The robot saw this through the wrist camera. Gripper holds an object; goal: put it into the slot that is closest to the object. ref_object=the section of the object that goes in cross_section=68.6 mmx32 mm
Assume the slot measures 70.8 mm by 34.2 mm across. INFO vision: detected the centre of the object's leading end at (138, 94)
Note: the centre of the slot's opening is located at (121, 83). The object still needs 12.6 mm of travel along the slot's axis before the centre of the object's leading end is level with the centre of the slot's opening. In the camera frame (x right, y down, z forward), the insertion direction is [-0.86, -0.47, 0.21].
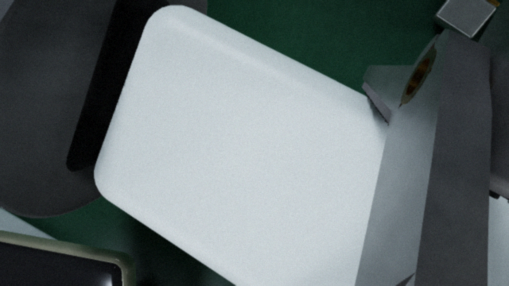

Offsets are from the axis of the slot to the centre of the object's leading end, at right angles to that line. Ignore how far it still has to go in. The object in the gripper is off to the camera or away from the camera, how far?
To the camera, 8.1 mm.
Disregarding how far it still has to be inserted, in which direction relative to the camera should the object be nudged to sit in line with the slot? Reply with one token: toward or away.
away
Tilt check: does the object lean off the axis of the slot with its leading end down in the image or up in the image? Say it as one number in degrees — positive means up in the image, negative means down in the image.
1
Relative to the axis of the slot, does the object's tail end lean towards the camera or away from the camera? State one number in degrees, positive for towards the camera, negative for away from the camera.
0
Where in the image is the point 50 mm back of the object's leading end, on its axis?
(263, 167)
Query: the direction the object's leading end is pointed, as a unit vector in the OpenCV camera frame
[-0.85, -0.48, 0.22]
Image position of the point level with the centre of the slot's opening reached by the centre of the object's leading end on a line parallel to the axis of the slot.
(109, 78)
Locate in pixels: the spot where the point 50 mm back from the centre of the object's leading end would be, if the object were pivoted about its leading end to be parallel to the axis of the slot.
(265, 164)
